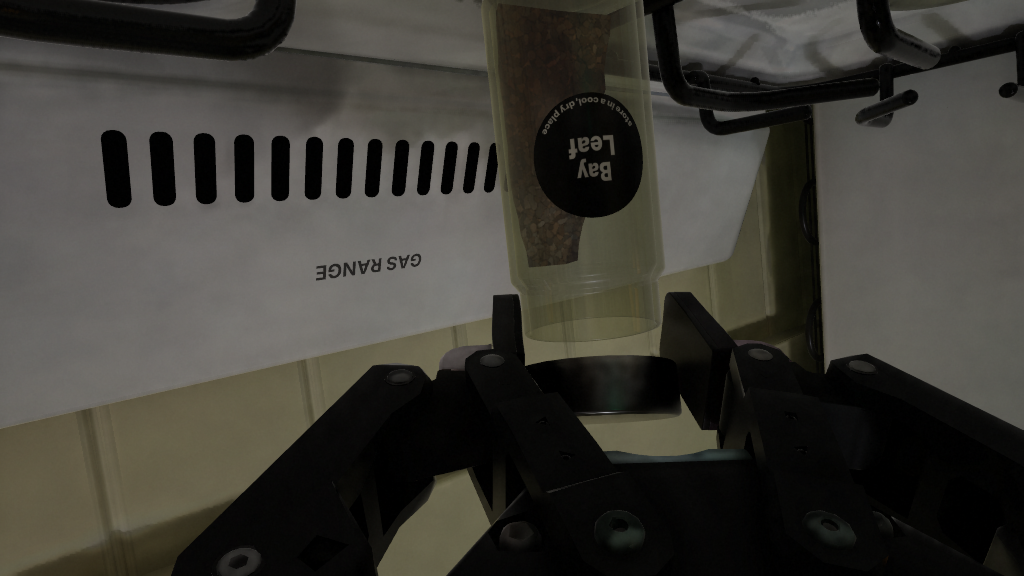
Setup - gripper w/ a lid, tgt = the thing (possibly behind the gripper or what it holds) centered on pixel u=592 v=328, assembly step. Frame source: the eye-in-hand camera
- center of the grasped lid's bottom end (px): (594, 367)
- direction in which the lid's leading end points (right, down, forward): [-0.04, -0.96, 0.27]
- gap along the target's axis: 0.0101 m
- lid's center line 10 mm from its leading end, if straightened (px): (597, 403)
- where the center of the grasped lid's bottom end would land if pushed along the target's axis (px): (590, 331)
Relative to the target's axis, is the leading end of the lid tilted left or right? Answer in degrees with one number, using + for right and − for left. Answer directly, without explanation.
1
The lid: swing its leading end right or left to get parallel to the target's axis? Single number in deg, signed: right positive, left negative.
-1
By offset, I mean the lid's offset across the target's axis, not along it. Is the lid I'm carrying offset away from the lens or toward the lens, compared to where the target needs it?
It's offset toward the lens.
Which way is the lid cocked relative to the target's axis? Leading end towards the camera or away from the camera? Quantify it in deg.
away, 22 degrees
